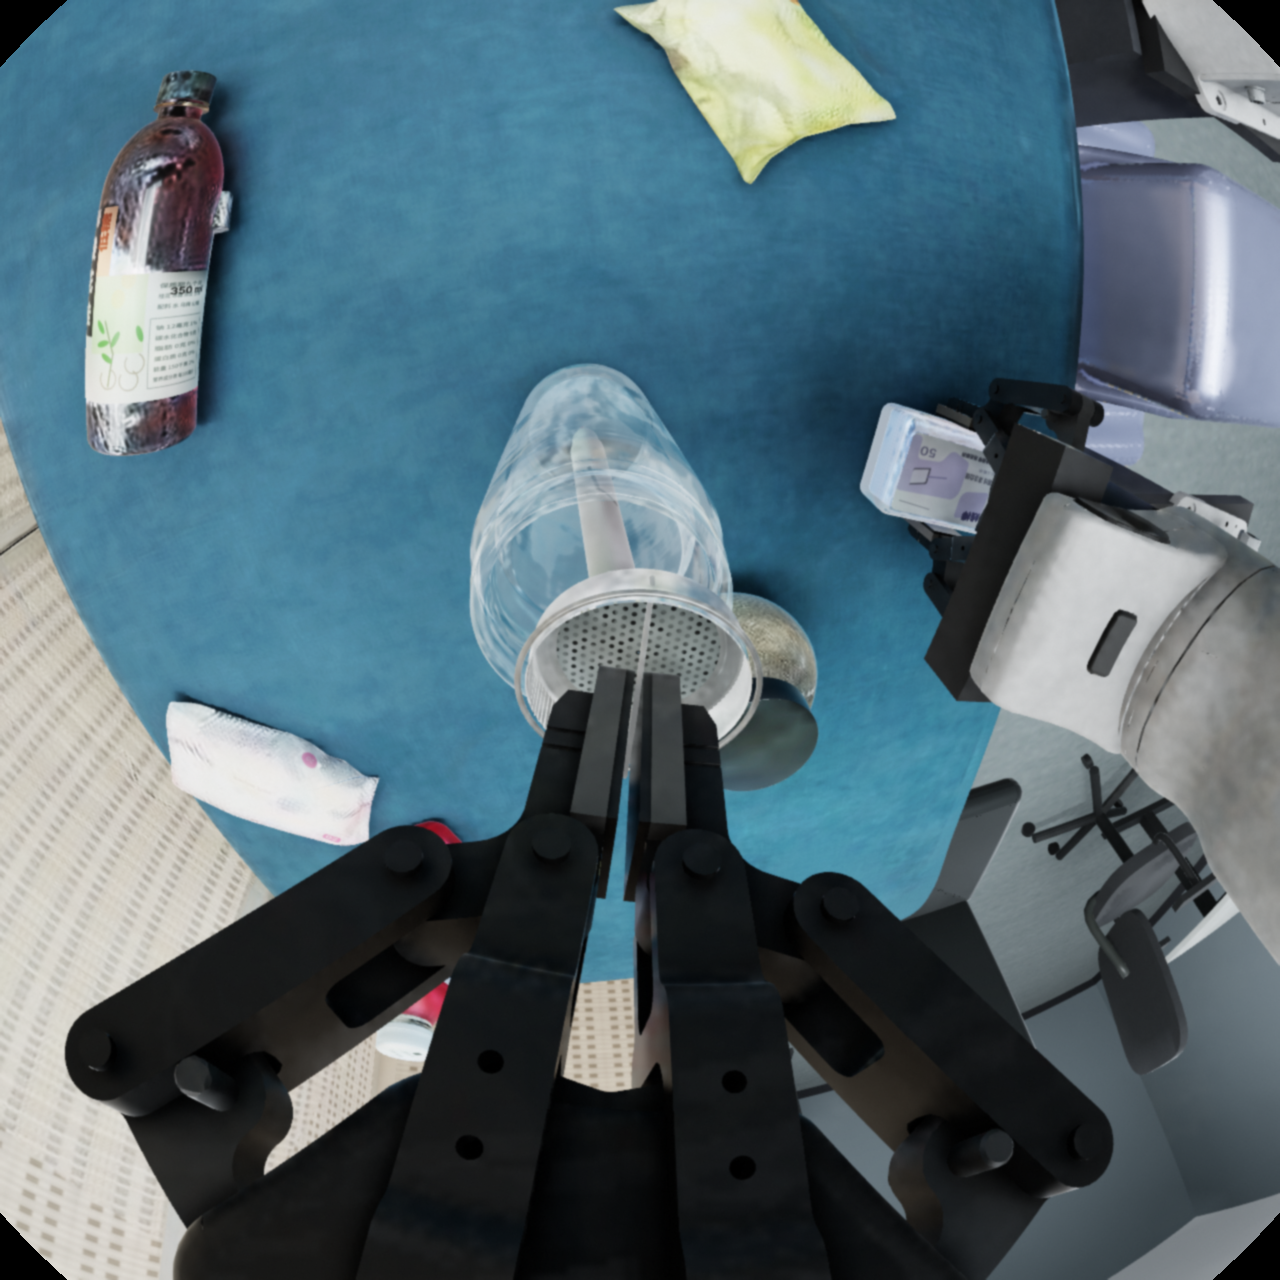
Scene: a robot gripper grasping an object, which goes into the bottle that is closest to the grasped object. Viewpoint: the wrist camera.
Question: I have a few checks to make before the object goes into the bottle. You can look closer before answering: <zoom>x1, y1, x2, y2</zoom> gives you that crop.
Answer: <zoom>330, 410, 830, 910</zoom>
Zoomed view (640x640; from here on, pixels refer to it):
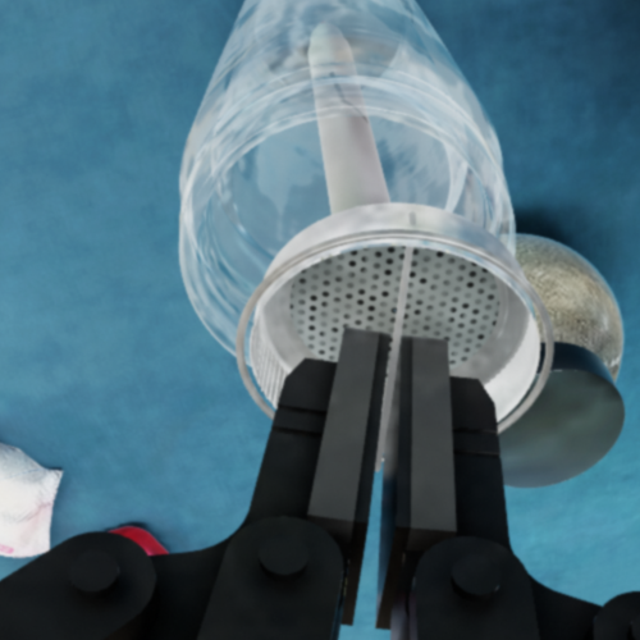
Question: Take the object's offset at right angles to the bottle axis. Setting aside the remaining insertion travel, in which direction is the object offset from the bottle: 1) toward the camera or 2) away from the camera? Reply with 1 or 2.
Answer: 2
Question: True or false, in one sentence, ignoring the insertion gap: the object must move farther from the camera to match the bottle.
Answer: False, it must not move farther from the camera.
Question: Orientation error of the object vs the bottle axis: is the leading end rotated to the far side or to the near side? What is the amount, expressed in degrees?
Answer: Near side, 5°
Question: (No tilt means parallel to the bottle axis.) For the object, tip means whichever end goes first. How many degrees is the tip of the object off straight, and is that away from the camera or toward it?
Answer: 5°, toward the camera
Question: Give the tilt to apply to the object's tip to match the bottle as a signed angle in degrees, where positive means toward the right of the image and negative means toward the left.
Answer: -6°
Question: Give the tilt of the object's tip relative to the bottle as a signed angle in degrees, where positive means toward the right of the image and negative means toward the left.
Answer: +6°
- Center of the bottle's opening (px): (349, 262)
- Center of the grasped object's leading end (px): (394, 308)
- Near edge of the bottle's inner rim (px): (327, 117)
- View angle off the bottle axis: 31°
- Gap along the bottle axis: 0.51 cm
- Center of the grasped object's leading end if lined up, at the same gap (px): (350, 278)
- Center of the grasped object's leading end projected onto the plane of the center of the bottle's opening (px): (391, 292)
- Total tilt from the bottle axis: 8°
